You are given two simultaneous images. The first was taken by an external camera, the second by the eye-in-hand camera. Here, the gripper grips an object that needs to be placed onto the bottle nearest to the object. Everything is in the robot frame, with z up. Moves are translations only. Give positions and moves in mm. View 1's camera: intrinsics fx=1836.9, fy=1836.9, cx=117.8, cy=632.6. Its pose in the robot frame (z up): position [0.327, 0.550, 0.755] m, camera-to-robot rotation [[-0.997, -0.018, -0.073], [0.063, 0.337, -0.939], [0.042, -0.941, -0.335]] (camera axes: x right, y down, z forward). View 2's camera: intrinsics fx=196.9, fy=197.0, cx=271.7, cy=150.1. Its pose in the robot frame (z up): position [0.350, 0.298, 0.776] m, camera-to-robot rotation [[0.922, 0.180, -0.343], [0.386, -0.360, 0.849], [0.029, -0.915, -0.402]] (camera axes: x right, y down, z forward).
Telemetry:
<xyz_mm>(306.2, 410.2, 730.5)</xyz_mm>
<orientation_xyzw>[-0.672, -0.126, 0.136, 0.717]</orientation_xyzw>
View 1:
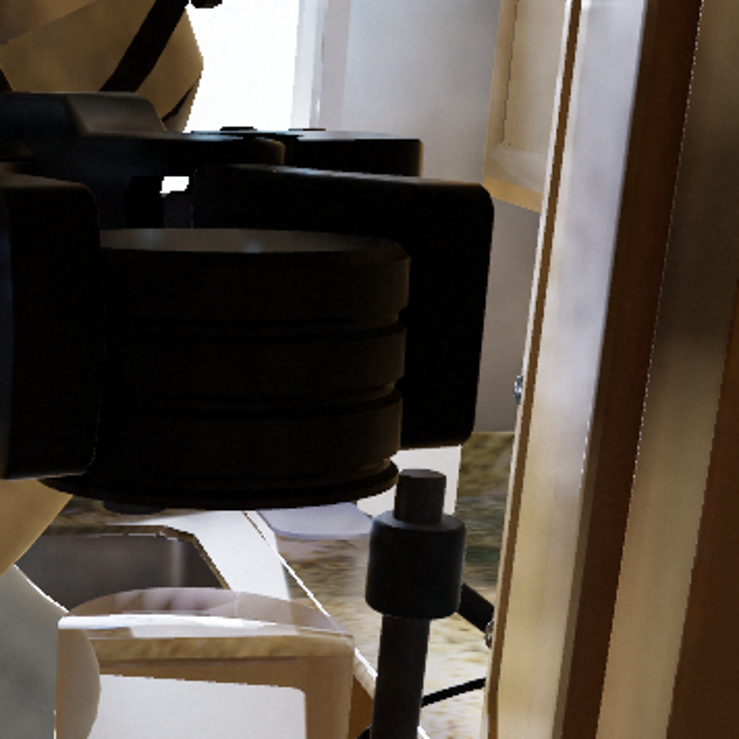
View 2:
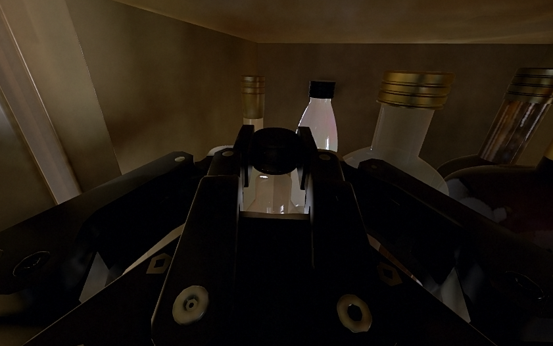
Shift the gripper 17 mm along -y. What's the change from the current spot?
(0.0, -17.0, 0.0)
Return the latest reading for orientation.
[-0.672, -0.126, 0.136, 0.717]
